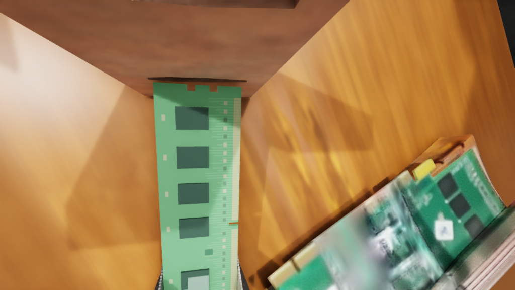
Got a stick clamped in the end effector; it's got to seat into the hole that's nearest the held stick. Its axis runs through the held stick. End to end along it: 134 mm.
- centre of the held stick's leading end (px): (199, 84)
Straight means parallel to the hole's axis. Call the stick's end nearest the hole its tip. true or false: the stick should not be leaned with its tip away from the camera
false
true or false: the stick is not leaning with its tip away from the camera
true
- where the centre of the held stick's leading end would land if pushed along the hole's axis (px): (199, 81)
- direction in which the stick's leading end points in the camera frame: [0.05, -0.98, -0.19]
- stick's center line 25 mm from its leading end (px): (199, 153)
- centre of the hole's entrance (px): (199, 80)
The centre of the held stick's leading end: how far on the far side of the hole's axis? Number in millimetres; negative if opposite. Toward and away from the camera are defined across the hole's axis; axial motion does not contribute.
2.0
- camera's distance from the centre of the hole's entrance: 8.0 cm
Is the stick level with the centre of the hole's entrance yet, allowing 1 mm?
yes
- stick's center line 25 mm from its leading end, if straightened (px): (201, 154)
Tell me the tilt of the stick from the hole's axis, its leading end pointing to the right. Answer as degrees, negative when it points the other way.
2
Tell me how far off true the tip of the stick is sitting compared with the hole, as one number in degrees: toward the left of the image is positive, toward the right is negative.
-2°
